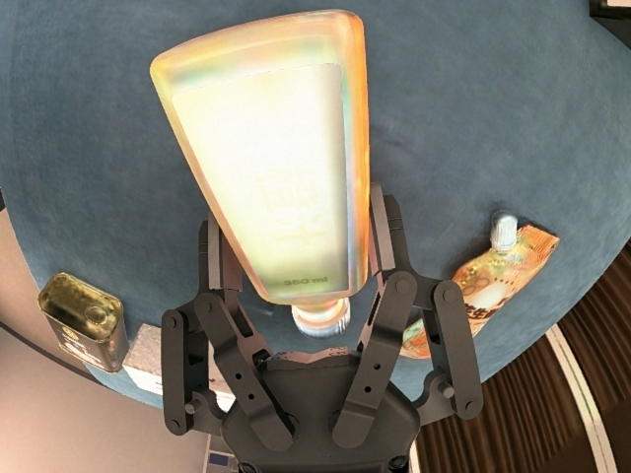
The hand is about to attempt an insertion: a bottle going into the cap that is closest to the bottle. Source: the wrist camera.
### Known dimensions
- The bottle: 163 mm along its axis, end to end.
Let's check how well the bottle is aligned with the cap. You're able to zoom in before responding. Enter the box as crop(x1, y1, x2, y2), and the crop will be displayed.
crop(180, 140, 410, 370)
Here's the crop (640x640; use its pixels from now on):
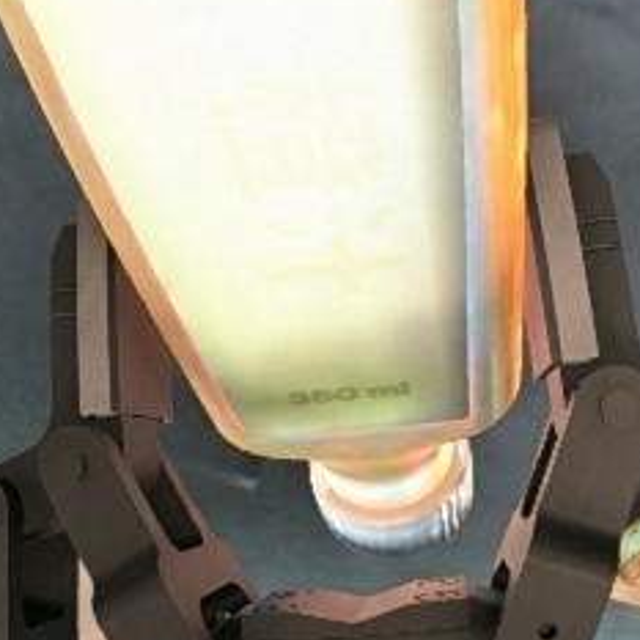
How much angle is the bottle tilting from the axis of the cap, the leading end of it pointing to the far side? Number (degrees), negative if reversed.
12
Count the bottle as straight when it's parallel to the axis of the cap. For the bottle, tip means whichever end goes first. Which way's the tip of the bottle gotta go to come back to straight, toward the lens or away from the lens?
Toward
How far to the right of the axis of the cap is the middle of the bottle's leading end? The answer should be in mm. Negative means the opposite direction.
0
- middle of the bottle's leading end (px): (385,448)
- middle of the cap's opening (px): (389,458)
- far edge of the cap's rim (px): (378,405)
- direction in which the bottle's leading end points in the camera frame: [0.13, 0.65, 0.75]
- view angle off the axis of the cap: 39 deg
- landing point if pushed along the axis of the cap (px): (387,458)
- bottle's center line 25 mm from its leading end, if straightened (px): (371,376)
